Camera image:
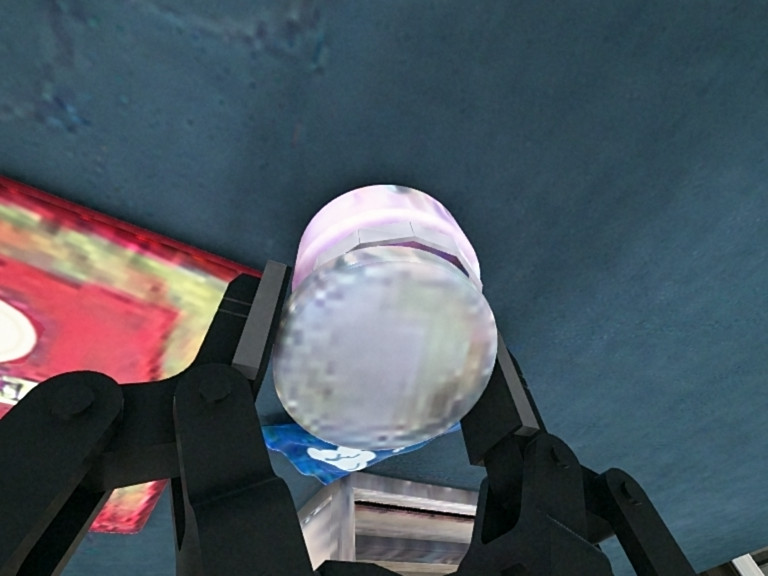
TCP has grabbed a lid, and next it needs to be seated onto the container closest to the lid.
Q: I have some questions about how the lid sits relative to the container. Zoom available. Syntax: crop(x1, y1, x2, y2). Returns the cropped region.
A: crop(170, 196, 550, 576)
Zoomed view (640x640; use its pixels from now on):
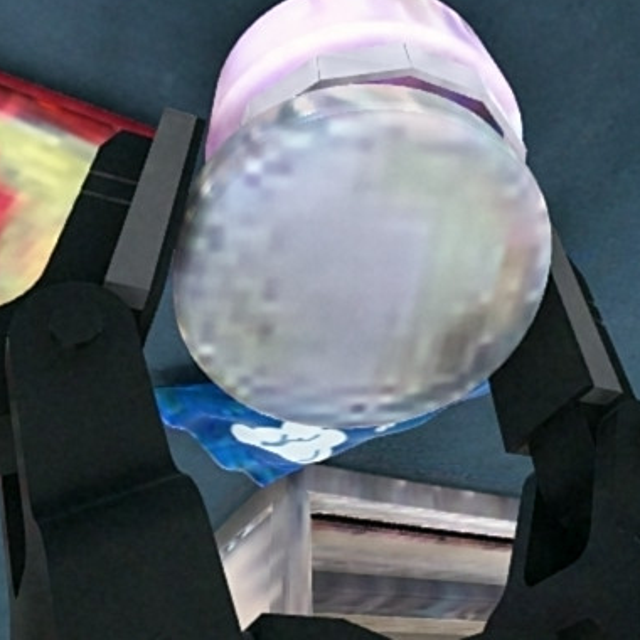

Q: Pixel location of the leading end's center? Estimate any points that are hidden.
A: (360, 254)

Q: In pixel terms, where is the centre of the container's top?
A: (377, 201)

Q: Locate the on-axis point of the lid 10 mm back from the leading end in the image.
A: (370, 289)

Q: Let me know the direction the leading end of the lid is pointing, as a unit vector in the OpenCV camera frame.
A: [-0.15, -0.40, 0.90]

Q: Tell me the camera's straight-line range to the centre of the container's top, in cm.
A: 11.0 cm

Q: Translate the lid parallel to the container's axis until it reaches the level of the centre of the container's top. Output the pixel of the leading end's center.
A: (354, 215)

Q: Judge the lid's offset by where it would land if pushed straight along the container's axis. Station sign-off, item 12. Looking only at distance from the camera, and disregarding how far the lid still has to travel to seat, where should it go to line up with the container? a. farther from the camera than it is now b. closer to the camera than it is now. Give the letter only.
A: b

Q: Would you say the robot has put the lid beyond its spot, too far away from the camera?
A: Yes

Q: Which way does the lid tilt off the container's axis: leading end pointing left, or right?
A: Left

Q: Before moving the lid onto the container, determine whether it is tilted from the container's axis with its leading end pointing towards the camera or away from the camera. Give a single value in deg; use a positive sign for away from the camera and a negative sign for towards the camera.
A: 14
